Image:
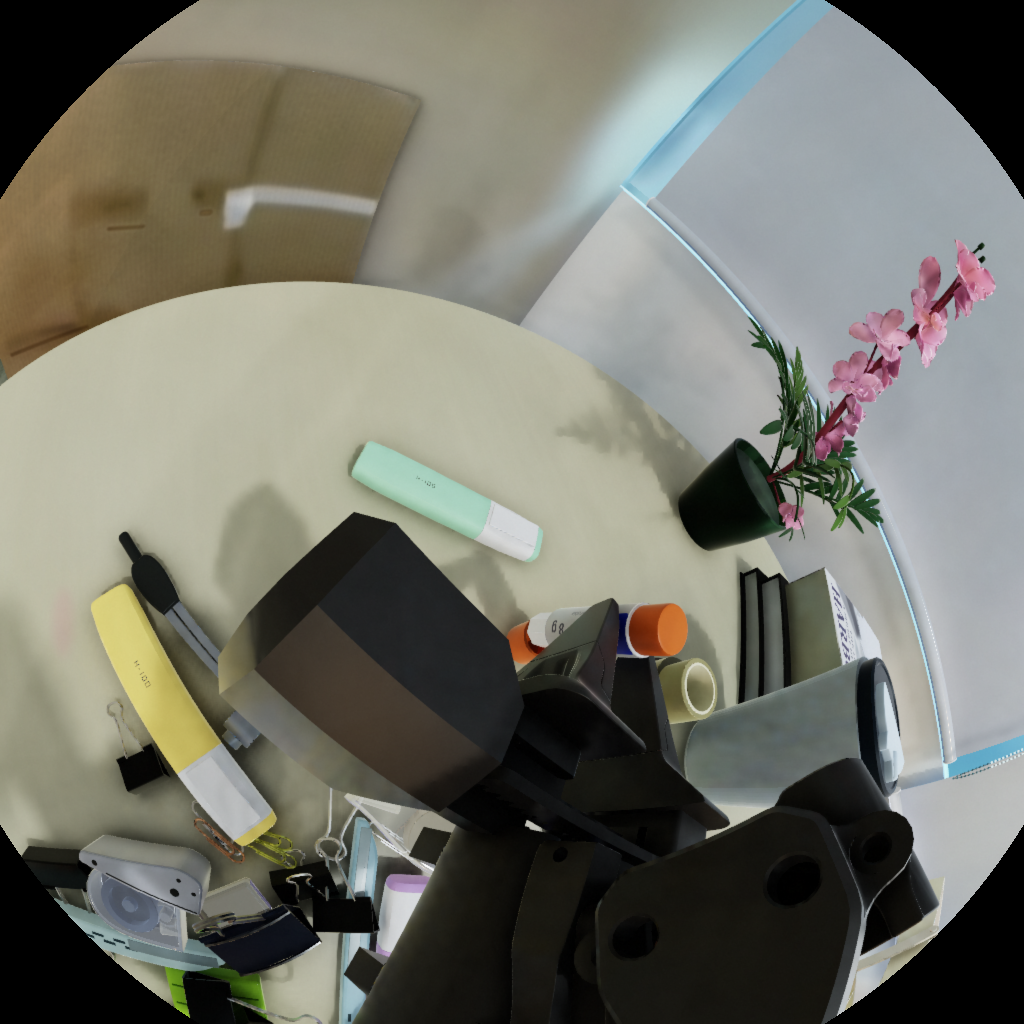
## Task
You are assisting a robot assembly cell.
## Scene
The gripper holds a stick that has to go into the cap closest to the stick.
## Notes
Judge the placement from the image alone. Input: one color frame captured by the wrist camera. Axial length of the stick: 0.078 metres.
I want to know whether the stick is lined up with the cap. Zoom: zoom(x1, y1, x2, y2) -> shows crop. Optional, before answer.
zoom(480, 580, 580, 680)
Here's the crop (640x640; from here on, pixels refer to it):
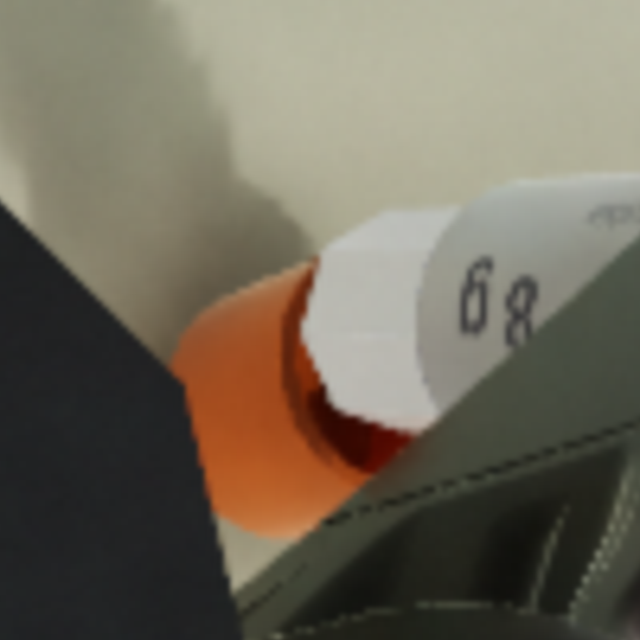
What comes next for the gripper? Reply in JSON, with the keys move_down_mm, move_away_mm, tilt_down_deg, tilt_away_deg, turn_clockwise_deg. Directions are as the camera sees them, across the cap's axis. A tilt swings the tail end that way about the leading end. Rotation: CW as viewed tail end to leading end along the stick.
{"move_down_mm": 3.7, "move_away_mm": 3.2, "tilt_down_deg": -13, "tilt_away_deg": 4, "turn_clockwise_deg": 0}
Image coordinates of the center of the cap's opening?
(395, 371)
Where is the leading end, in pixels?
(394, 320)
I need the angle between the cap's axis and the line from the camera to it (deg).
37
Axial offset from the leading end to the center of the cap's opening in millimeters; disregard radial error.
6.4 mm
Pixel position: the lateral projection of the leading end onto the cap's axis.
(443, 353)
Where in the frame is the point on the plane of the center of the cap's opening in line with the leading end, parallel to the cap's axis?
(347, 339)
